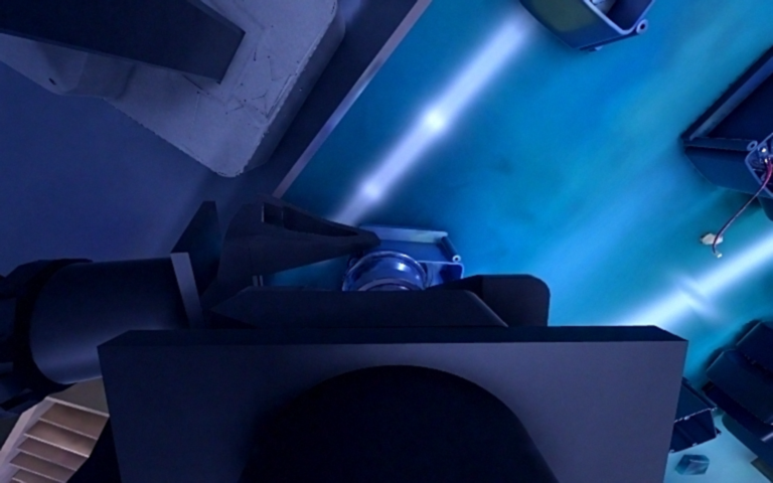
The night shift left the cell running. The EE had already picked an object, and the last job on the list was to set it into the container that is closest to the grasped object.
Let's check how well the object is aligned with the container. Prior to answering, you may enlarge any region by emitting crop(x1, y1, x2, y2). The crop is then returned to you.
crop(260, 120, 540, 400)
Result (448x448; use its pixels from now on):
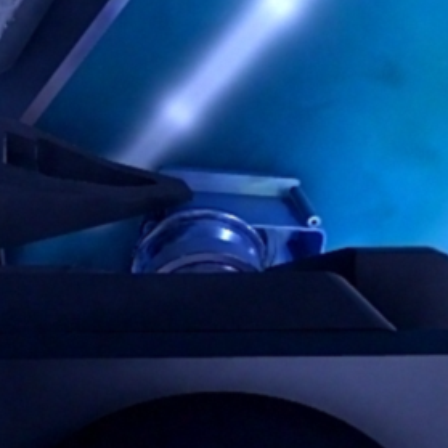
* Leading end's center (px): (199, 265)
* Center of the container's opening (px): (227, 282)
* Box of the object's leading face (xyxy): [132, 207, 265, 316]
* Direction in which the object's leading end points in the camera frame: [-0.07, -0.44, 0.89]
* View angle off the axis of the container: 38.8°
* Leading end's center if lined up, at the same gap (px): (230, 299)
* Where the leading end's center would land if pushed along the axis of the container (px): (197, 248)

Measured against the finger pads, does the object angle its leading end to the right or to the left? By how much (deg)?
Unclear from this view: somewhere between 25.0° left and 9.0° right. I'd look again from closer, or from another side.

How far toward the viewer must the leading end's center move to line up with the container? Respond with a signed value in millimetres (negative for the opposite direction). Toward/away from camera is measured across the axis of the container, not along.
-19.5

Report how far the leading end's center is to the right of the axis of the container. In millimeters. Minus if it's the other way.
-10.3

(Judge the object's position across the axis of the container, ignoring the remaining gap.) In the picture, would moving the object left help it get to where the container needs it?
No
